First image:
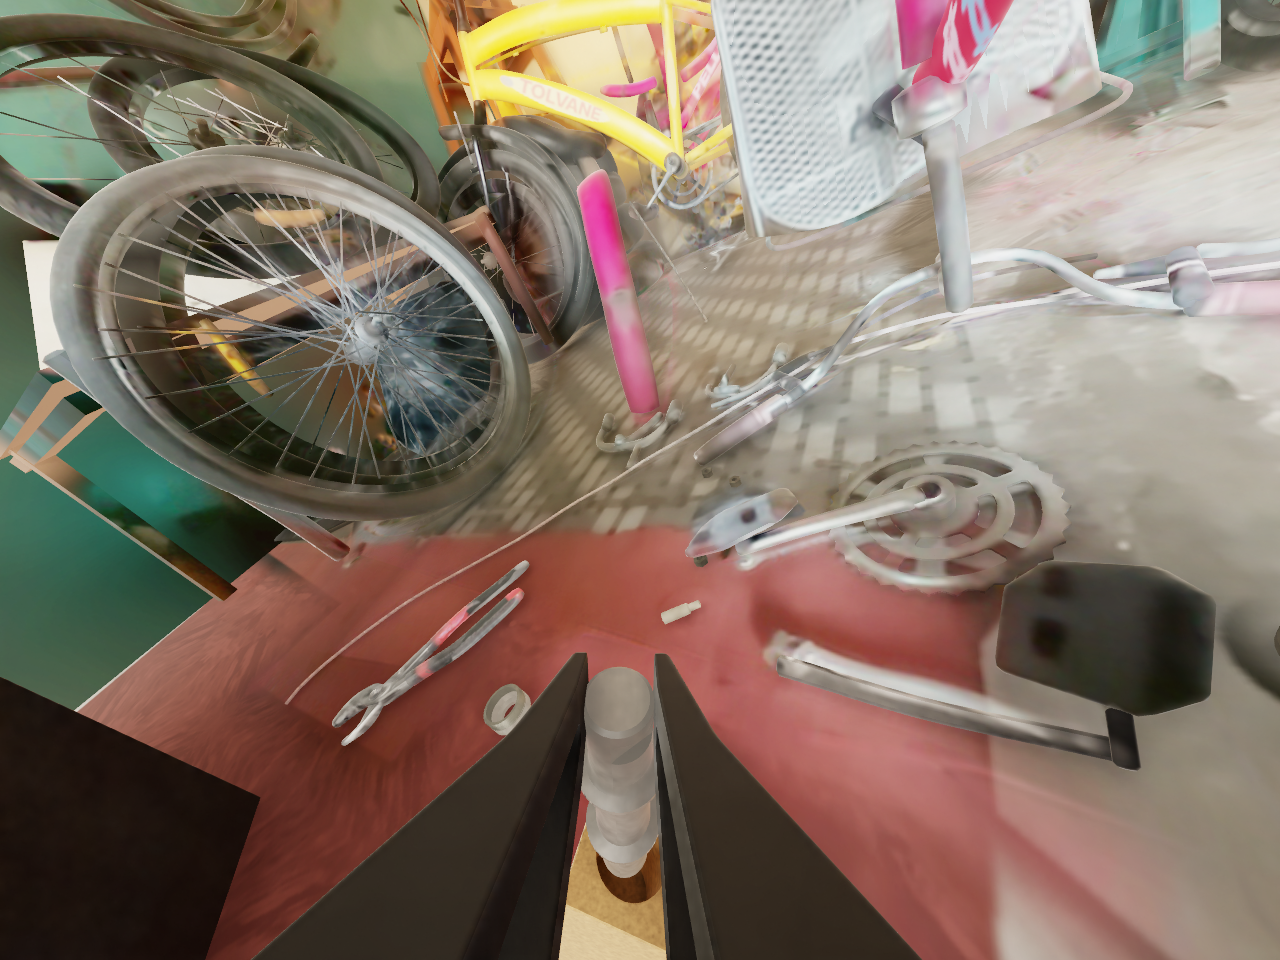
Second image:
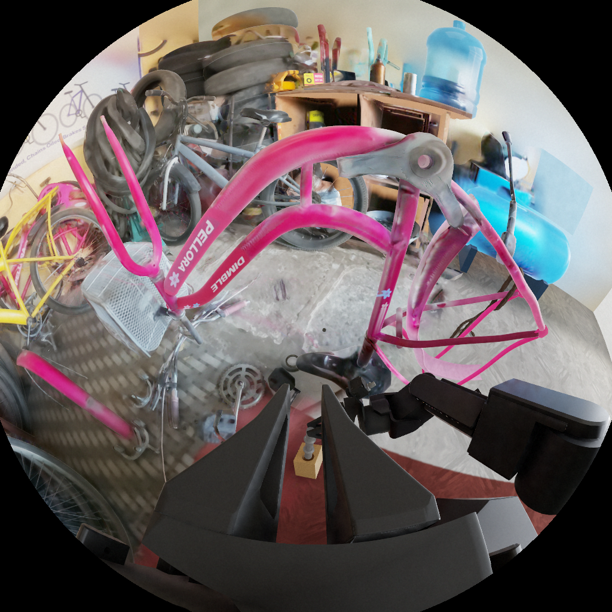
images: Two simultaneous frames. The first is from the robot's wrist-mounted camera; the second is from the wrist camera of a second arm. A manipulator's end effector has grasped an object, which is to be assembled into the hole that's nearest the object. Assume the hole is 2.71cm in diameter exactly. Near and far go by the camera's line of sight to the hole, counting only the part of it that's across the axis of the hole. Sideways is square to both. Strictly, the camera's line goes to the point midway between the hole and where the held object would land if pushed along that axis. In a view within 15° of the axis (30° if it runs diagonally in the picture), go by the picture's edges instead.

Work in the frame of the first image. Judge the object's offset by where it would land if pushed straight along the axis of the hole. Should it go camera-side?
No.

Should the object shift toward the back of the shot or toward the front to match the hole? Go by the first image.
Toward the back

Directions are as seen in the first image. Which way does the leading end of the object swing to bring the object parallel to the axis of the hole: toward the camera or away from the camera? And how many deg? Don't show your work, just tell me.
Toward, 11°

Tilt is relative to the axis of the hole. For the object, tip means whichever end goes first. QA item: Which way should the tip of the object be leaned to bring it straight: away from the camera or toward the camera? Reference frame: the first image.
The tip should be leaned 11° toward the camera.

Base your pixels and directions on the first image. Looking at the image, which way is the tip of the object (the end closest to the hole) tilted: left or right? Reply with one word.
right

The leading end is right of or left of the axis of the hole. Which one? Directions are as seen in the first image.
Left

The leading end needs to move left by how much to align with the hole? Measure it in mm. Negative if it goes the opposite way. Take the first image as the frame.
-3.1
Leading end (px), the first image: x=624, y=849
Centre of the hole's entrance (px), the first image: x=632, y=854
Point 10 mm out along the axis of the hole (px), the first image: x=638, y=842
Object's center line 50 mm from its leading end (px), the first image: x=622, y=794
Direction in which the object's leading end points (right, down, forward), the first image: [-0.01, 0.81, 0.59]
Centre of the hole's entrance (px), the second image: x=307, y=456
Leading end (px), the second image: x=308, y=456
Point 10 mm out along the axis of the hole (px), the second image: x=307, y=453
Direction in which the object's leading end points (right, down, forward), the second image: [-0.04, 0.92, 0.39]
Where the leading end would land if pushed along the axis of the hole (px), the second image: x=308, y=457
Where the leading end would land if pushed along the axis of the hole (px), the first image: x=621, y=856

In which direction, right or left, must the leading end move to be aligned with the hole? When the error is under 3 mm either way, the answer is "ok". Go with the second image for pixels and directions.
ok
